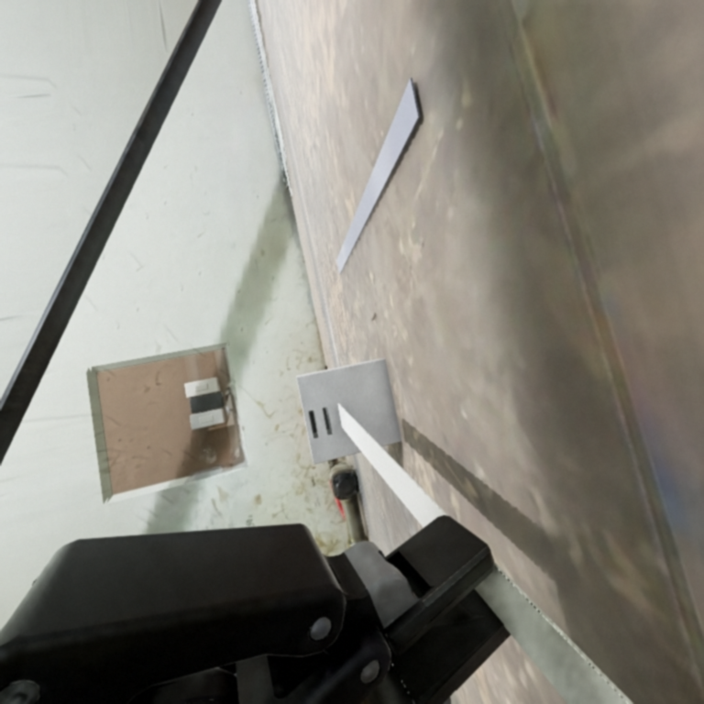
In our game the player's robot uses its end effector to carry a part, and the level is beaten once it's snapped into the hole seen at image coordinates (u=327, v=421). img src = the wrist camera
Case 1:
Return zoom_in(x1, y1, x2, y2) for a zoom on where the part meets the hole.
zoom_in(300, 360, 400, 460)
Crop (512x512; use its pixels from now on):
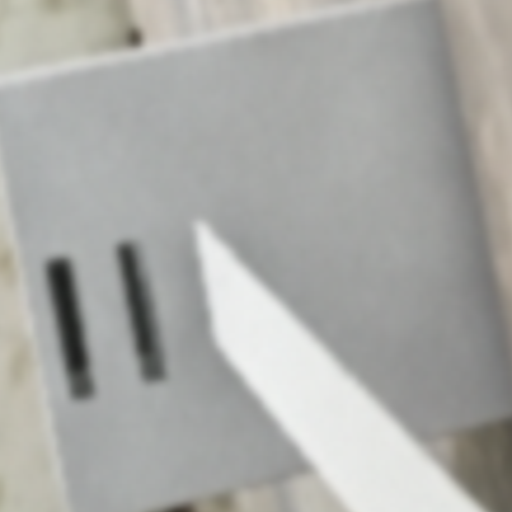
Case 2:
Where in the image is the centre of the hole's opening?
(142, 311)
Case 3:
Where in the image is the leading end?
(208, 282)
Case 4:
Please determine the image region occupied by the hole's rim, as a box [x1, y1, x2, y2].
[115, 239, 168, 384]
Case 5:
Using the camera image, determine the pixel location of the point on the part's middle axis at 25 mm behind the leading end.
(254, 333)
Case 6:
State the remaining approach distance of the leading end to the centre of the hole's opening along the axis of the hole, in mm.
Hard to tell from nearly end-on: about 0 to 26 mm. A side view would help.
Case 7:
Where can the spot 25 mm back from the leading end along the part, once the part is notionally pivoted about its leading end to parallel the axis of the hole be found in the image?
(234, 308)
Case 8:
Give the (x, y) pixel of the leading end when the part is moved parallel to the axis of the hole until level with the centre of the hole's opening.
(190, 264)
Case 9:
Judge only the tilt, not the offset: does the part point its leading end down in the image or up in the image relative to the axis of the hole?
Up
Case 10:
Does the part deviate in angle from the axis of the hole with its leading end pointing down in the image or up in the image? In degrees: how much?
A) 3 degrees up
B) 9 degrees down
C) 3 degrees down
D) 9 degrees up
D
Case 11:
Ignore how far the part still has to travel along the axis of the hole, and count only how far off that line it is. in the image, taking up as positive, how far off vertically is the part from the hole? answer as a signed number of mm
+7.8 mm
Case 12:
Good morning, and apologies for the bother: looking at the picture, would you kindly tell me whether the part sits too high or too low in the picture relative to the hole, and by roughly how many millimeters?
Too high, by 7.8 mm
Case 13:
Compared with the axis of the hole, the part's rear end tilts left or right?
Right
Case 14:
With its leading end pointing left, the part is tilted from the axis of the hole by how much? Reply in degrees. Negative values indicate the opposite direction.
+7
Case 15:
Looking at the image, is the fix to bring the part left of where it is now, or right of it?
The fix is to bring it left.
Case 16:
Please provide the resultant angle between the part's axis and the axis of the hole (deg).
11
